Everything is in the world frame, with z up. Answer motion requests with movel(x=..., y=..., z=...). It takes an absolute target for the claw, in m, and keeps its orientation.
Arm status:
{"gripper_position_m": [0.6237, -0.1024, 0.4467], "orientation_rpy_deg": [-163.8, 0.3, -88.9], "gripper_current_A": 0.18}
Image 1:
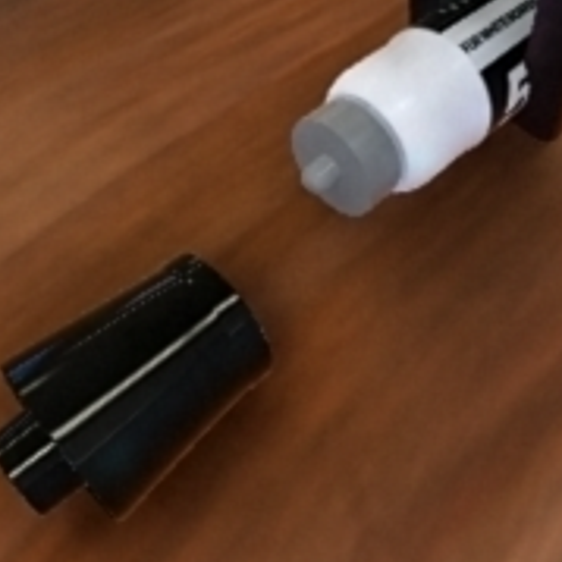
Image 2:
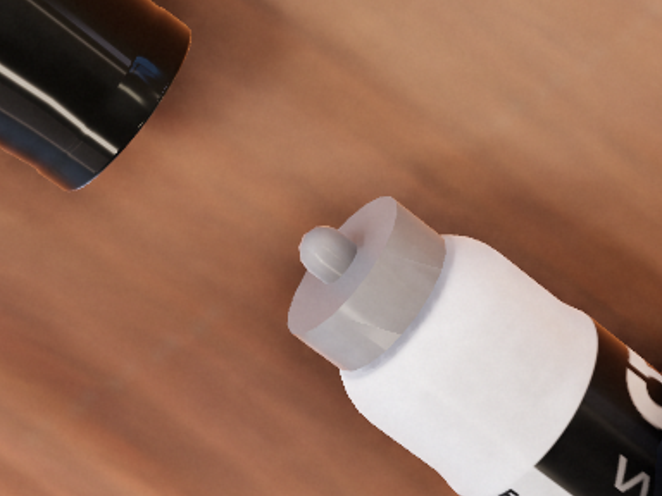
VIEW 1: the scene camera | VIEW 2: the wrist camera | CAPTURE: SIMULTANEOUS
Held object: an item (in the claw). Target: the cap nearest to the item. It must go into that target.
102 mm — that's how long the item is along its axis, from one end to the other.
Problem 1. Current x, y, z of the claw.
[0.6237, -0.1024, 0.4467]

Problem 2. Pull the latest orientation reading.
[-163.8, 0.3, -88.9]
